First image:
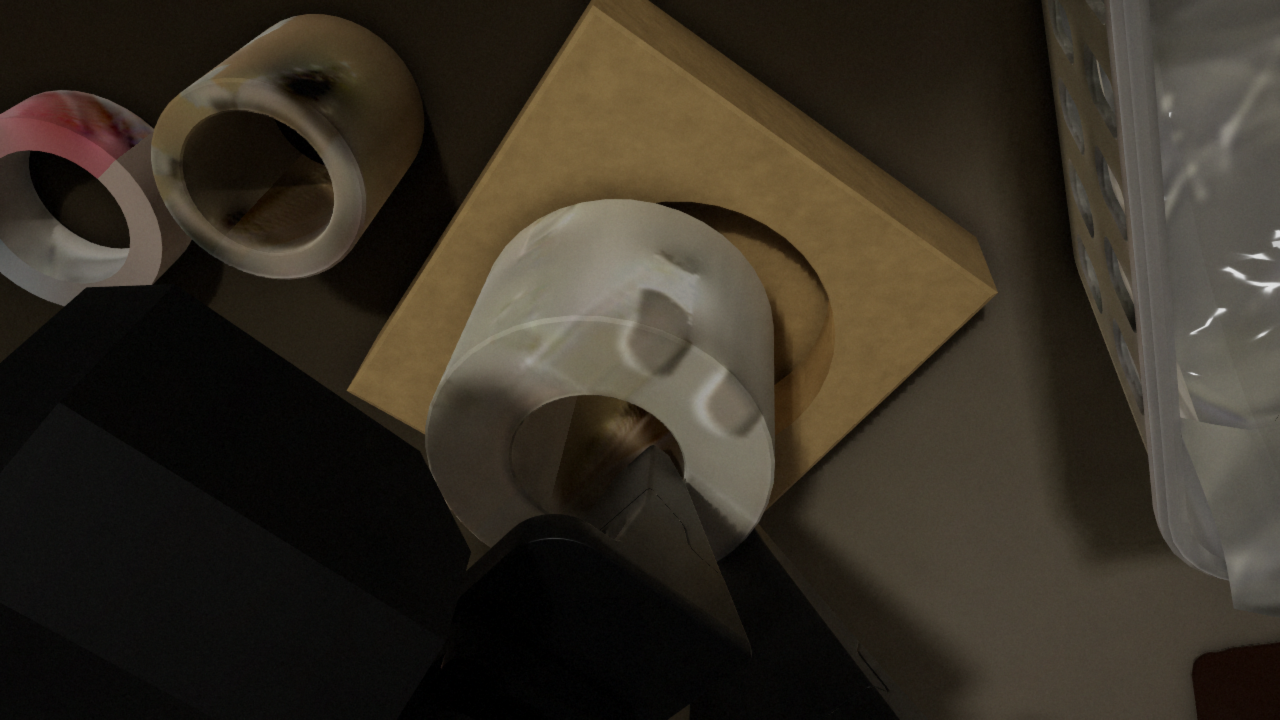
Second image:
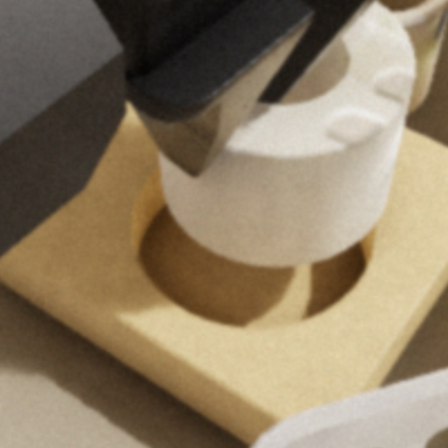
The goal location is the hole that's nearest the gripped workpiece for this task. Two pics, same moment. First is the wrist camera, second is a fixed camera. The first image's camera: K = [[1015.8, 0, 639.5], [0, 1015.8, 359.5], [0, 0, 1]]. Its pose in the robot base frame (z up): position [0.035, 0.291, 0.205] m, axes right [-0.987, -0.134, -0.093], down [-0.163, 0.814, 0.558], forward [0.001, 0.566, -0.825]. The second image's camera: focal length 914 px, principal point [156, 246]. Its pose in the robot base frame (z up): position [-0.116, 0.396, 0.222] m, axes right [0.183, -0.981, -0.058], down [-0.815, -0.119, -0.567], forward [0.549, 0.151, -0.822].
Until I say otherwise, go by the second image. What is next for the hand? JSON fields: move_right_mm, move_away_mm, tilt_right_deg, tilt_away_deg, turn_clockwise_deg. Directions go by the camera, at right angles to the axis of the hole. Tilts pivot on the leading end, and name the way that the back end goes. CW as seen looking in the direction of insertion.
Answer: {"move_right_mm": -5.0, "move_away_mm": -11.2, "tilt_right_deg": 1, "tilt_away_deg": -1, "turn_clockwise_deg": 0}
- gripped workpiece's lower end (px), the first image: [625, 333]
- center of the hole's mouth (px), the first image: [680, 341]
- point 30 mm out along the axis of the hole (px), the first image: [670, 427]
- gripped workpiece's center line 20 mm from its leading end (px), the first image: [613, 391]
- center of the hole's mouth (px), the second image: [252, 222]
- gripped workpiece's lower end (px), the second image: [274, 173]
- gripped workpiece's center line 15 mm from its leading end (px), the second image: [276, 135]
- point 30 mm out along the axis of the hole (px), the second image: [255, 148]
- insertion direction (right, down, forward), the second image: [0.06, 0.57, 0.82]
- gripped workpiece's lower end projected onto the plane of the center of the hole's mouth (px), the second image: [273, 190]
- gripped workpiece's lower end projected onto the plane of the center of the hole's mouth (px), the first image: [629, 315]
